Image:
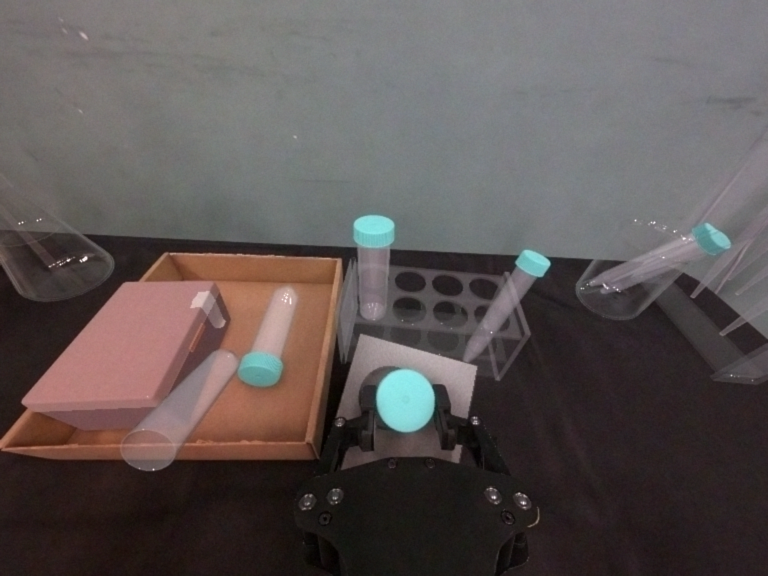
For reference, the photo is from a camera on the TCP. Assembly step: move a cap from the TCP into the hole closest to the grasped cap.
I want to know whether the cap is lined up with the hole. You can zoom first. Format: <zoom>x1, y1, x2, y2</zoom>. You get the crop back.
<zoom>300, 300, 450, 450</zoom>
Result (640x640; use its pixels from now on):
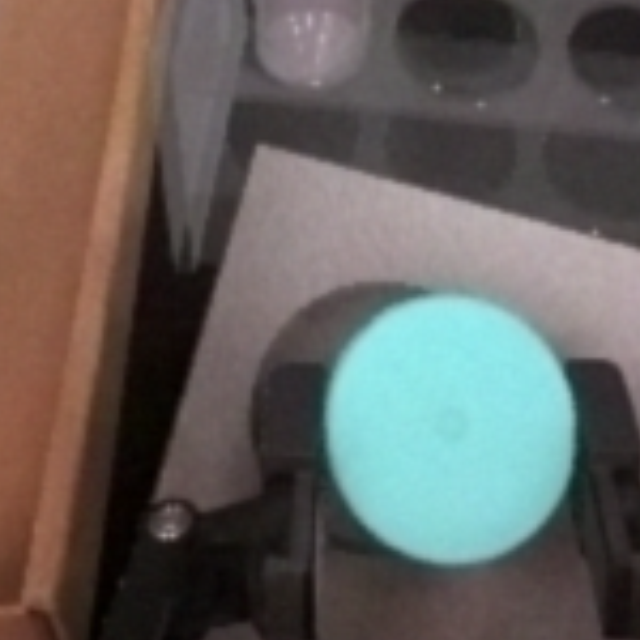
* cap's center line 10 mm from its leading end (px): (449, 424)

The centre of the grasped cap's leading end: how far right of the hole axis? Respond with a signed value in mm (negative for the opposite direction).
9.0

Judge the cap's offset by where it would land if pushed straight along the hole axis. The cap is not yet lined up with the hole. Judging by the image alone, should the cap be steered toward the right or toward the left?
Toward the left

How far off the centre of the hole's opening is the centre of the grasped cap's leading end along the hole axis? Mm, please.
Can't tell exactly when looking along the axis: roughly 6 to 27 mm. A look from the side would help.
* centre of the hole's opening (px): (380, 415)

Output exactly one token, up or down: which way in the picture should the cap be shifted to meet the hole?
down

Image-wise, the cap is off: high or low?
High
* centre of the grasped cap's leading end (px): (445, 421)
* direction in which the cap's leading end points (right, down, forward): [0.01, 0.33, 0.94]
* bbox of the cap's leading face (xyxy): [324, 295, 566, 556]
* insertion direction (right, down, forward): [-0.02, 0.21, 0.98]

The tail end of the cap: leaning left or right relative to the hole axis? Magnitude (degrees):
1 deg left
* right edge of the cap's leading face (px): (566, 421)
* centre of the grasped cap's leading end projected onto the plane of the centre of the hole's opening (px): (438, 408)

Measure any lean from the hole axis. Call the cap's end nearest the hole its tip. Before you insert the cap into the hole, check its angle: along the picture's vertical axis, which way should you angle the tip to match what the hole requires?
Up

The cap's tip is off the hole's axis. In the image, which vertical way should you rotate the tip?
Up
